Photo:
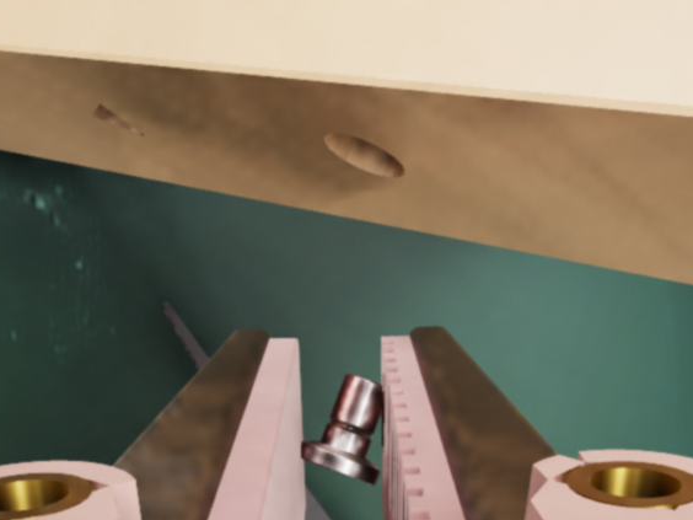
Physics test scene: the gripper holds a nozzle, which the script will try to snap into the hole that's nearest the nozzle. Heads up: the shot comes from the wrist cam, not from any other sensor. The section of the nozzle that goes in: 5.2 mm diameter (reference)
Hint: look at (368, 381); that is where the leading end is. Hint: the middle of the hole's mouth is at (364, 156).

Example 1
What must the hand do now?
Move the nozzle 9.0 mm to the left and 3.2 mm further from the camera. Then guide it straight in.

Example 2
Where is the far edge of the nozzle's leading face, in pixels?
(366, 382)

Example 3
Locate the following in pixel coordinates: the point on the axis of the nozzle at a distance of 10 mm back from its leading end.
(335, 468)

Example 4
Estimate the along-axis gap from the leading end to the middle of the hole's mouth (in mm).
22.5 mm

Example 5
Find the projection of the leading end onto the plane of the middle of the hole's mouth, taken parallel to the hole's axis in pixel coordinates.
(445, 180)

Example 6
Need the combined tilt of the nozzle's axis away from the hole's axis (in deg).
2°
